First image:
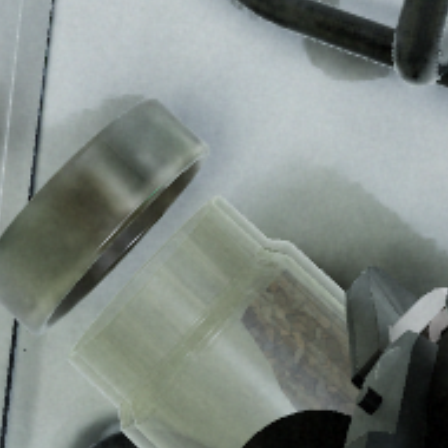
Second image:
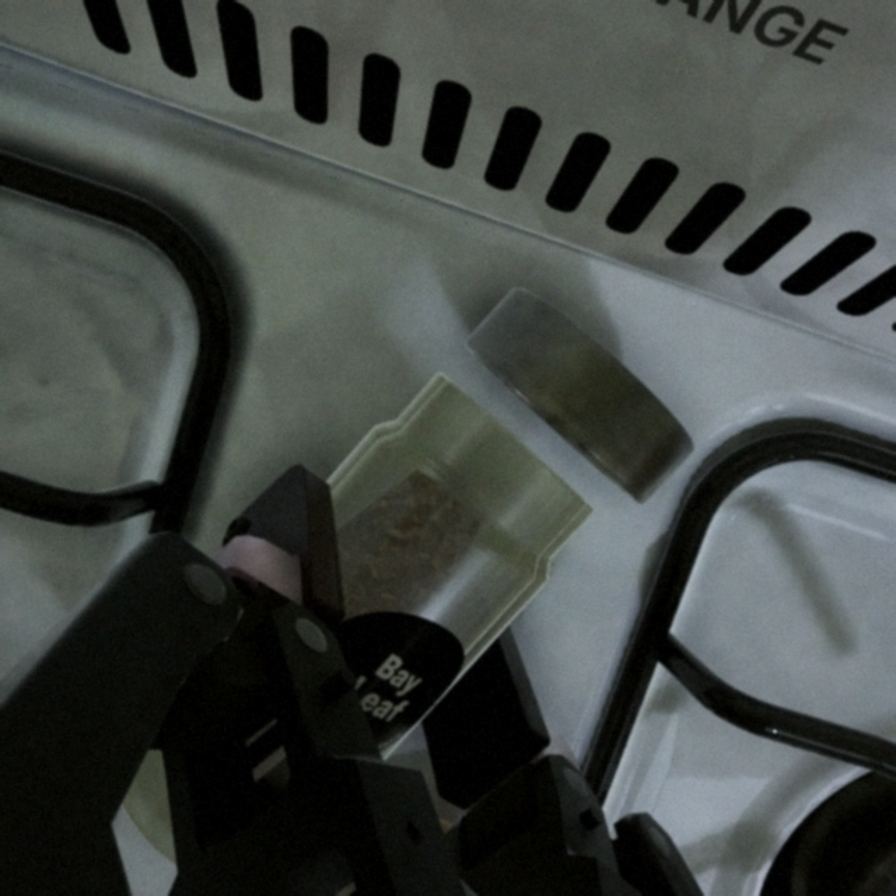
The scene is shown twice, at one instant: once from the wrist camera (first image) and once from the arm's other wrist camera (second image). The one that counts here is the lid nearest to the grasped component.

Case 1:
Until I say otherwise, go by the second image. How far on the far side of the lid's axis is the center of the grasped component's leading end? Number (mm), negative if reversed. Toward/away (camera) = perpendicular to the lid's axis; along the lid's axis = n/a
-0.9
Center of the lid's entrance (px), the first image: (127,241)
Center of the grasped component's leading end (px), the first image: (144,274)
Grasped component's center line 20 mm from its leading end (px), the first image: (228,352)
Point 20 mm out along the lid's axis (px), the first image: (211,318)
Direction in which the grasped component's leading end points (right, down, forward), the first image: [-0.75, -0.66, 0.09]
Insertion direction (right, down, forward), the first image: [-0.75, -0.66, 0.07]
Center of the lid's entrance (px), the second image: (550,424)
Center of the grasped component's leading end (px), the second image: (517,439)
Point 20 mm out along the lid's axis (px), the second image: (477,504)
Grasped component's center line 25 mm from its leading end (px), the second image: (427,540)
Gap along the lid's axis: 6.2 mm
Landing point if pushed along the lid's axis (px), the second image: (540,414)
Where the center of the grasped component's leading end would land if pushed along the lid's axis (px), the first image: (119,250)
